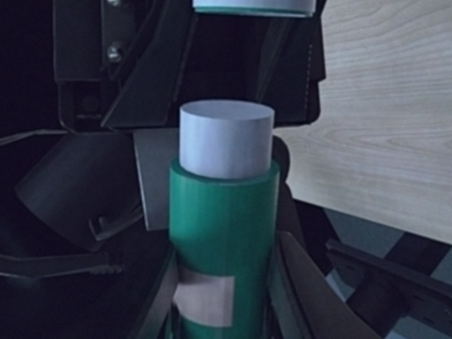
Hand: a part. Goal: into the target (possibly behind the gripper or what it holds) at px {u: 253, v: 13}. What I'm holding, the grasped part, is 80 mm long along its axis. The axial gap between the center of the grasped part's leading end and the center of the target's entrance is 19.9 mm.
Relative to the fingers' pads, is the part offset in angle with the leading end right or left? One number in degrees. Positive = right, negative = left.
1
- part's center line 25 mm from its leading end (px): (222, 216)
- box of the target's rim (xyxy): [201, 10, 304, 16]
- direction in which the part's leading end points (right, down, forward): [0.05, -0.97, -0.24]
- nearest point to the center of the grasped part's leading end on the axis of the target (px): (247, 107)
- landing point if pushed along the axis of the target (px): (232, 12)
